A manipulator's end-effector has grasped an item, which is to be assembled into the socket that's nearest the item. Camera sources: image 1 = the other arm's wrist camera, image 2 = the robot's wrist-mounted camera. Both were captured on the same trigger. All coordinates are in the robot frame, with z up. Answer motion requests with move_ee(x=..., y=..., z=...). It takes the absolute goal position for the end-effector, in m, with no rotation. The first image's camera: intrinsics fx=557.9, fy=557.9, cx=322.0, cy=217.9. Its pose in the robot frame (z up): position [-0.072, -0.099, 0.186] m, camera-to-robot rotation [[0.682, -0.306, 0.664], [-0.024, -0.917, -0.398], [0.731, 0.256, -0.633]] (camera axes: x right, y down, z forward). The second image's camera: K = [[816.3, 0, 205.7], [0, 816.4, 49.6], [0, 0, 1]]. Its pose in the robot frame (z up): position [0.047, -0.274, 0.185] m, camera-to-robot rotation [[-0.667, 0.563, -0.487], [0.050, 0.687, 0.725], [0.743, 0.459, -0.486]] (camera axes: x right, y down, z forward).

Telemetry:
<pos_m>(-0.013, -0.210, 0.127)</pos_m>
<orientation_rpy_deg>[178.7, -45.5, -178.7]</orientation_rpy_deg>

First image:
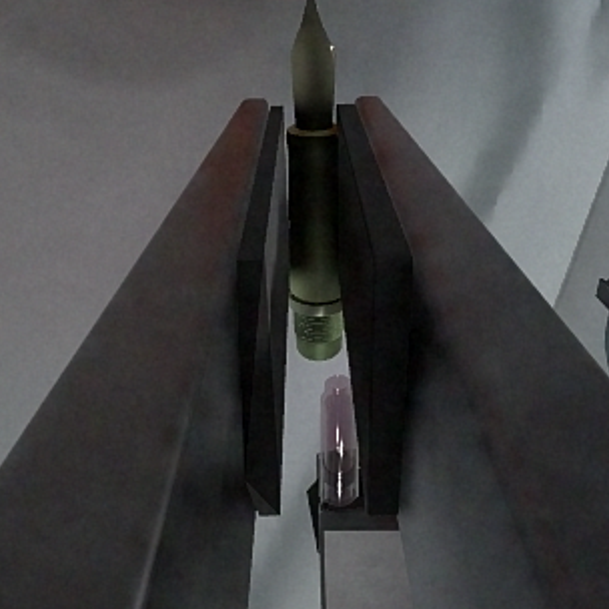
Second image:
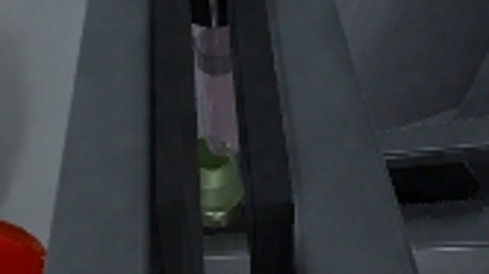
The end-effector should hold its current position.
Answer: move_ee(x=-0.013, y=-0.210, z=0.127)
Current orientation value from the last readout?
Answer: [178.7, -45.5, -178.7]
